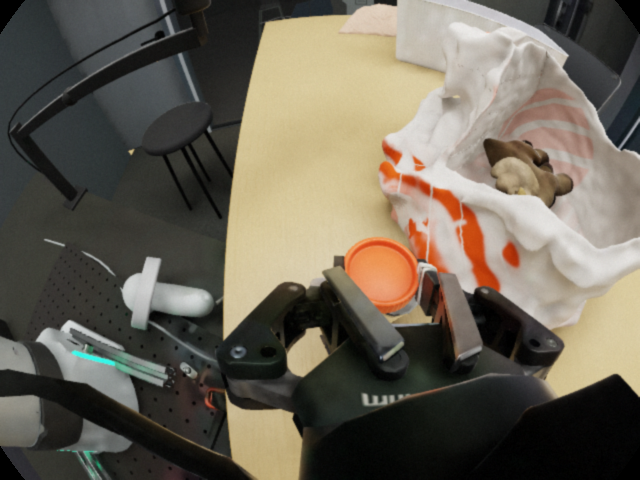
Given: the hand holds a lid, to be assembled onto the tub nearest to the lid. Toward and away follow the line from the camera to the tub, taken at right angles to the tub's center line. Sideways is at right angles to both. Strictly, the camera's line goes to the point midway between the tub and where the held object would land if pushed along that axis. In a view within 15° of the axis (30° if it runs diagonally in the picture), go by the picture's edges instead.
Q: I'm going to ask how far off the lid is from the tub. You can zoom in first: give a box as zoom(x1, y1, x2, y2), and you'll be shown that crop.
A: zoom(300, 210, 450, 360)
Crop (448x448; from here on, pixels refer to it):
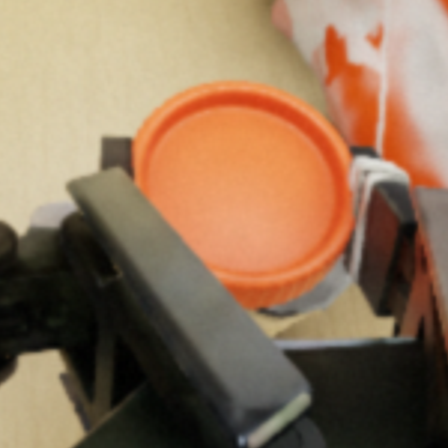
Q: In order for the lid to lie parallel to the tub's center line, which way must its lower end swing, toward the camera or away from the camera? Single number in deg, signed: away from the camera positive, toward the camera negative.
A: 7
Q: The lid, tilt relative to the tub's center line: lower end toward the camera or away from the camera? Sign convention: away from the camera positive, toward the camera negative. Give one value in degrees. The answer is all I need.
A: -7
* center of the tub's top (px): x=280, y=226
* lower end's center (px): x=237, y=199
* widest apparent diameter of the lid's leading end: 233 px
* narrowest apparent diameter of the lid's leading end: 203 px
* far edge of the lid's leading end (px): x=282, y=115
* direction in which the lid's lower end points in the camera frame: [0.01, 0.59, 0.81]
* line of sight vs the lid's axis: 30°
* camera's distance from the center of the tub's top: 19.1 cm
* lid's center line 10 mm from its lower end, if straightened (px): x=245, y=181
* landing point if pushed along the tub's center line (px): x=226, y=225
